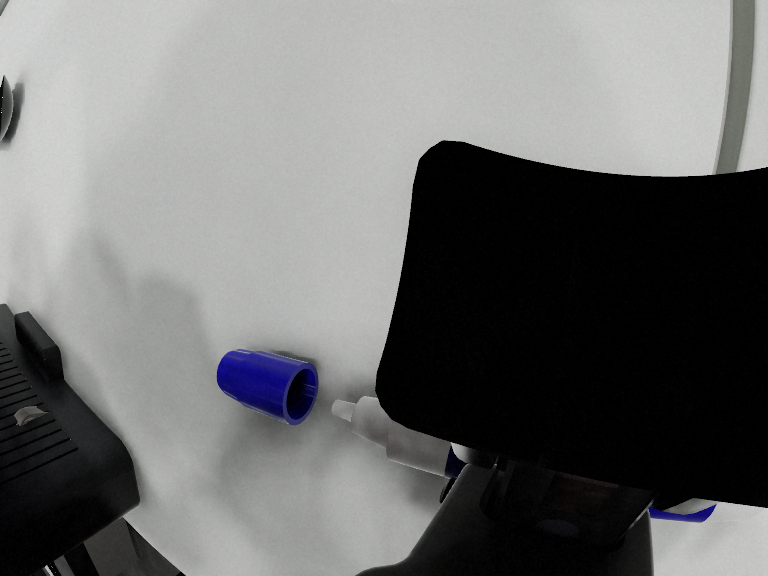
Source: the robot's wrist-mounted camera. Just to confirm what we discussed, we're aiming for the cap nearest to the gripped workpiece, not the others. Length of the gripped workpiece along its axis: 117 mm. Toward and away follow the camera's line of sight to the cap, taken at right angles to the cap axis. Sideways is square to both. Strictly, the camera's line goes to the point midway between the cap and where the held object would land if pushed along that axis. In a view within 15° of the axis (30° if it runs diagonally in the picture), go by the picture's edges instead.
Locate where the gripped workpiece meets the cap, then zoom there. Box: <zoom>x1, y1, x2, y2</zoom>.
<zoom>220, 310, 480, 570</zoom>
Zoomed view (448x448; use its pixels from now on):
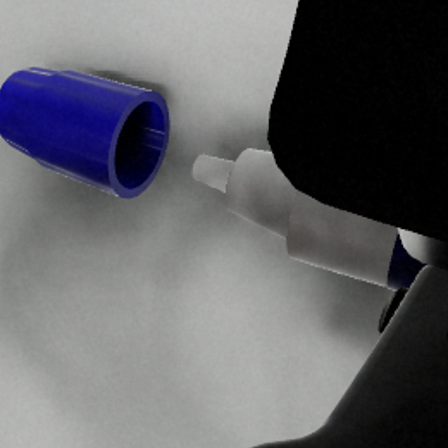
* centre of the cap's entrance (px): [140, 145]
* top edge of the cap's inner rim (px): [153, 101]
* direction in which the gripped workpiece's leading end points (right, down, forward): [-0.91, -0.17, 0.37]
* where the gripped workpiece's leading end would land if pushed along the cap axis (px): [134, 147]
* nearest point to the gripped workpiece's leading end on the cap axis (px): [204, 164]
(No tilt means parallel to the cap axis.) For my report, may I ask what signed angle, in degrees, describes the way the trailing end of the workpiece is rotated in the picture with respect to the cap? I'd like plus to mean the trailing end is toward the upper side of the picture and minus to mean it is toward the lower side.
-2°
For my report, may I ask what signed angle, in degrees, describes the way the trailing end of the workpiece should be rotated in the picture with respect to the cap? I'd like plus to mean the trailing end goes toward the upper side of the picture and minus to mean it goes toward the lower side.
+2°
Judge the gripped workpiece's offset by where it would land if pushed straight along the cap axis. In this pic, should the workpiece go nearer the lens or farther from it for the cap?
Farther
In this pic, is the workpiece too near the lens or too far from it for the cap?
Too near
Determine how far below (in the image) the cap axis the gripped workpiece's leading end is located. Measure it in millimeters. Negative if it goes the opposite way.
1
